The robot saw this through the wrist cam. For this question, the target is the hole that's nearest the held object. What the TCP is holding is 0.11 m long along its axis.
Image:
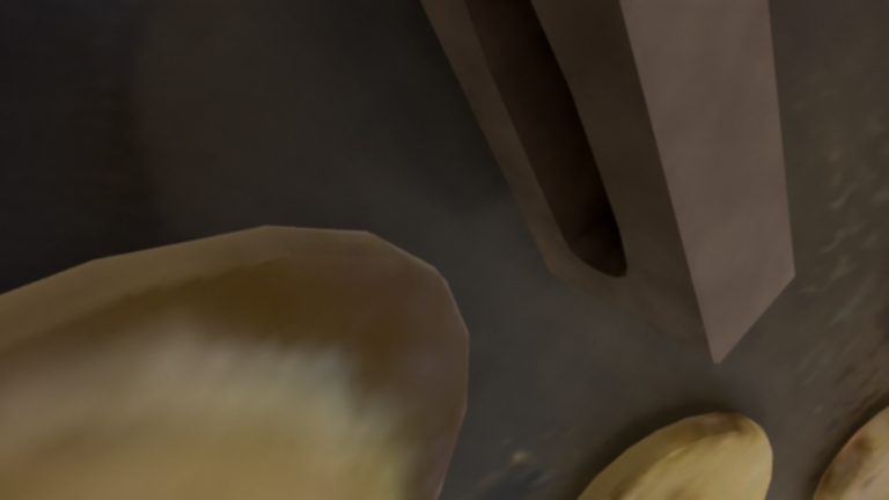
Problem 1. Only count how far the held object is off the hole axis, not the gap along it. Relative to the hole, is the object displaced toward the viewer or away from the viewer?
Away from the viewer
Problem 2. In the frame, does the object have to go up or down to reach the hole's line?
It has to go up in the frame.
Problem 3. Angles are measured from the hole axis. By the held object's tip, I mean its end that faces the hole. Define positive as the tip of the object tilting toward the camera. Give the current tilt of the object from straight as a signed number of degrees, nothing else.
-12
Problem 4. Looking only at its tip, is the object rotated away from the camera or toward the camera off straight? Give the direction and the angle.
Away from the camera, 12°
